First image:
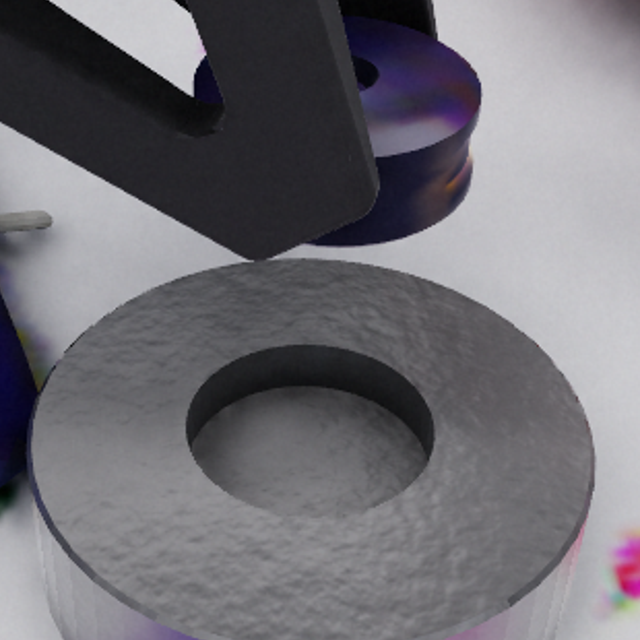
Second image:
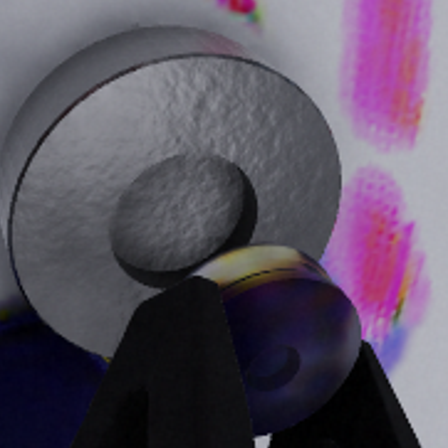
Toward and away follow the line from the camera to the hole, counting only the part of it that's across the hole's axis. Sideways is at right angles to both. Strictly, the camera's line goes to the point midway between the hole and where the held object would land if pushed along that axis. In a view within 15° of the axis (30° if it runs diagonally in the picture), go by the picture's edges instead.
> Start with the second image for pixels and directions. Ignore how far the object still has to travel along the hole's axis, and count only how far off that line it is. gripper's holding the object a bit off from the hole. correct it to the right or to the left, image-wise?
to the right
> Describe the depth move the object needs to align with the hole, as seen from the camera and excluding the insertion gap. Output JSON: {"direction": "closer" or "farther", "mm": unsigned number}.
{"direction": "farther", "mm": 3}
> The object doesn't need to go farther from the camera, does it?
Yes, it does.
